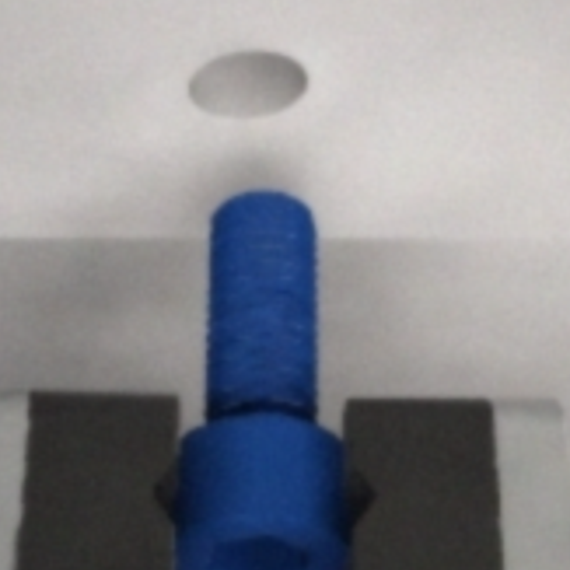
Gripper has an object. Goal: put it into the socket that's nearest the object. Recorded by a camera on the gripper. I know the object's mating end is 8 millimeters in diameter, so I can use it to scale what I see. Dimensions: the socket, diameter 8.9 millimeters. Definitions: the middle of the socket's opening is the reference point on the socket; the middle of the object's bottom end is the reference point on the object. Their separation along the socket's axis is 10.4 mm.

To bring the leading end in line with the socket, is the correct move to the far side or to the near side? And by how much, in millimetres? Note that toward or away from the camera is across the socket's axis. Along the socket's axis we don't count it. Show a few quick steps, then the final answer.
Leading end at (263, 222), socket at (248, 88)
Gap along the axis ≈ 10.4 mm
Pushed straight in, it lands at (249, 110)
Its miss has a component of 22.0 px to the far side
Scale that way ≈ 7.36 px/mm
Offset = 22.0 / 7.36 = 3.0 mm
Final answer: near side, 3.0 mm
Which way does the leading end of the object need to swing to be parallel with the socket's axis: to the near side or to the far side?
near side
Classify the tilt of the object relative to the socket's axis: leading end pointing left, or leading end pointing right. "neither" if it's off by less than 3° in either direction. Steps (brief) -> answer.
Leading end at (263, 222)
20 mm back along its center line: (260, 453)
If it were straight, that would be at (295, 463)
The difference has a component of 32.8 px left
At about 14.29 px/mm, that's 32.8 / 14.29 = 2.3 mm
Its tail end leans asin(2.3 / 20) = 7° that way, so its leading end points right
Final answer: right
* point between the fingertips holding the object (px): (260, 411)
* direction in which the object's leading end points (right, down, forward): [-0.05, -0.83, 0.56]
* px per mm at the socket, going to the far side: 7.5
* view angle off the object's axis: 54°
